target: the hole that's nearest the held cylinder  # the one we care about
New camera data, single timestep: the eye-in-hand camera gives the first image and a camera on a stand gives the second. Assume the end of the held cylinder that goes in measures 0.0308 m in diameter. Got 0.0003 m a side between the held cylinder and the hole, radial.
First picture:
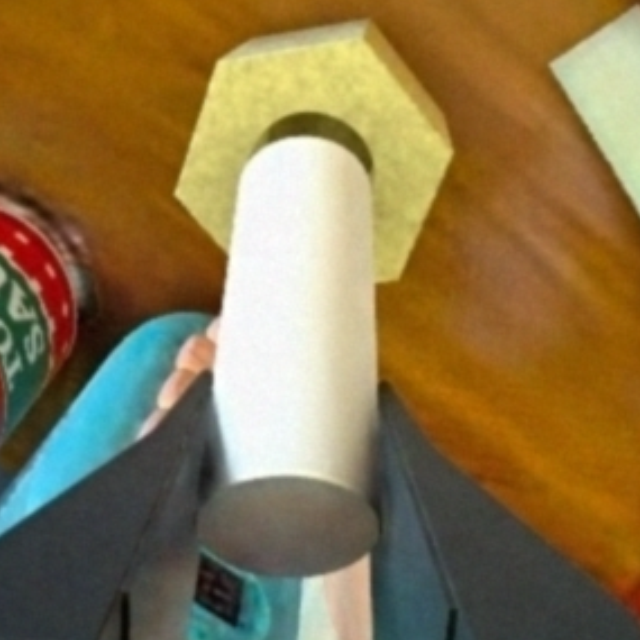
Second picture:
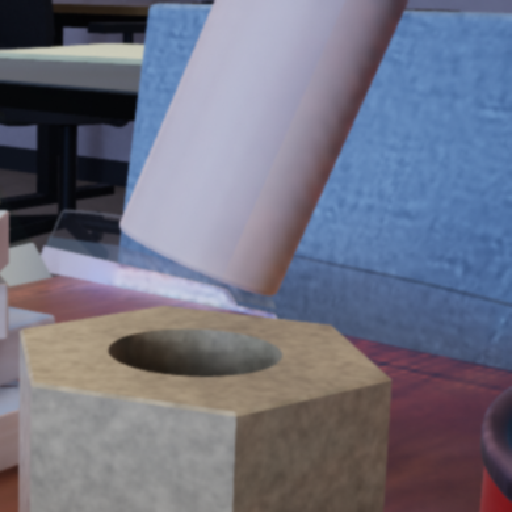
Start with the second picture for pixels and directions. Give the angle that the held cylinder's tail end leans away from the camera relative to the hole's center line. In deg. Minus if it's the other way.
5

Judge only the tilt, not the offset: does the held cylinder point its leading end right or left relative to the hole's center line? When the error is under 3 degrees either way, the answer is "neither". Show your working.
Leading end at (196, 261)
30 mm back along its center line: (266, 103)
If it were straight, that would be at (201, 90)
The difference has a component of 65.6 px right
At about 5.83 px/mm, that's 65.6 / 5.83 = 11.3 mm
Its tail end leans asin(11.3 / 30) = 22° that way, so its leading end points left
=> left
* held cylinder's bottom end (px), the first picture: (304, 190)
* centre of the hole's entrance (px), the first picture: (310, 175)
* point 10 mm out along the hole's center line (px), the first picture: (307, 184)
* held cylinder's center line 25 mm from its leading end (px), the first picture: (303, 261)
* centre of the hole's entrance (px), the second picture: (195, 351)
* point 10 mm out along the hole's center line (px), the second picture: (196, 296)
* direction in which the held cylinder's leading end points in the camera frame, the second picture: [-0.39, 0.91, 0.14]
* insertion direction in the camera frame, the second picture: [-0.01, 0.98, 0.21]
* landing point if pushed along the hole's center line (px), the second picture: (193, 351)
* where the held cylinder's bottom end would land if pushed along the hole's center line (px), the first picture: (311, 174)

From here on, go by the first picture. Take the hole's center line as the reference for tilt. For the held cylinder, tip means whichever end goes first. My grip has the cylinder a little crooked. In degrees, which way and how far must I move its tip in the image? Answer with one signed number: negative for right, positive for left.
-4°

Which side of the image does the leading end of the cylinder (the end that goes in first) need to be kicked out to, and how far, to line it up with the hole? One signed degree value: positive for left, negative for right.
-4°
